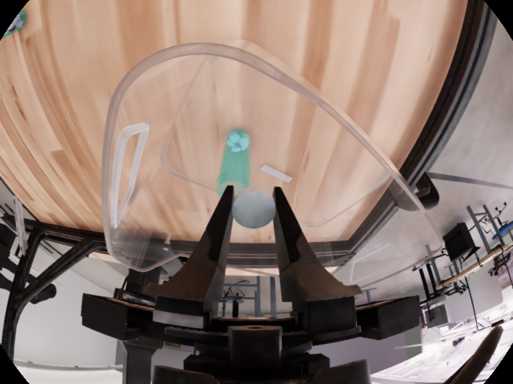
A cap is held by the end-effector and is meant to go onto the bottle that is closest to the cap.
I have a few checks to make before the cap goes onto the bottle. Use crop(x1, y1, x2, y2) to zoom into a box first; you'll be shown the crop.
crop(200, 140, 340, 280)
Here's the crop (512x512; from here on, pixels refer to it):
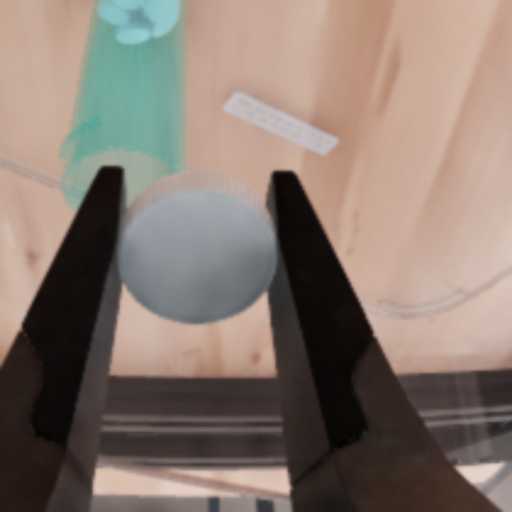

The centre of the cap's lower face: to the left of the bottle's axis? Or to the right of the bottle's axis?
right

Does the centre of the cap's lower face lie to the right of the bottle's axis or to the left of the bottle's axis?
right

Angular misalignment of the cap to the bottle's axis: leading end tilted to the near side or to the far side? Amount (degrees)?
far side, 23°

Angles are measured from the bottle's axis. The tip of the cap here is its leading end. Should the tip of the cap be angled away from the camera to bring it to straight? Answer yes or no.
no
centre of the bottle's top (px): (124, 190)
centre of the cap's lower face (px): (196, 240)
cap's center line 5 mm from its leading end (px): (197, 255)
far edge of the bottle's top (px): (124, 229)
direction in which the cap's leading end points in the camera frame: [-0.02, -0.45, 0.89]
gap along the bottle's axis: 11 mm
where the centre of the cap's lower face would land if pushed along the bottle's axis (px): (196, 189)
